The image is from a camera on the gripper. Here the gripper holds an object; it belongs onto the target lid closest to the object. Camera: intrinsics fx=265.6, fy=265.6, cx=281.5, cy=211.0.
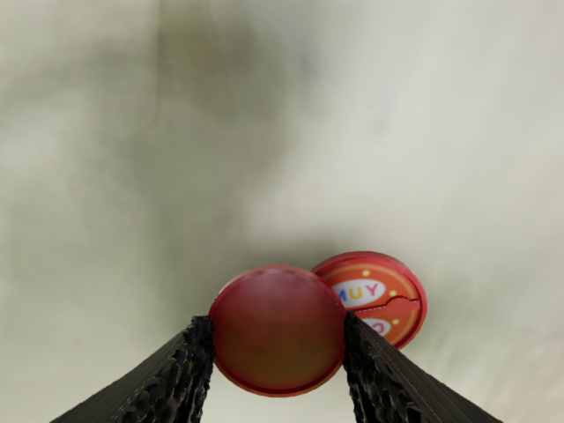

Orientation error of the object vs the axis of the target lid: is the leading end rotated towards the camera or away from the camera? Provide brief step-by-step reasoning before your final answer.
If it were straight, the object would be seen about 45° from end-on
It's seen about 36° from end-on
Its back end leans 45 - 36 = 9° towards the camera, so its leading end points away from the camera
=> Away
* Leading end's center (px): [278, 328]
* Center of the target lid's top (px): [359, 315]
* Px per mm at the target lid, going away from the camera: 2.1
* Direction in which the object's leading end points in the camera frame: [0.02, -0.20, 0.98]
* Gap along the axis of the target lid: 6.2 mm
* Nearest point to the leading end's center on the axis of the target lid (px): [363, 327]
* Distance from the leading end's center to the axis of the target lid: 30.5 mm
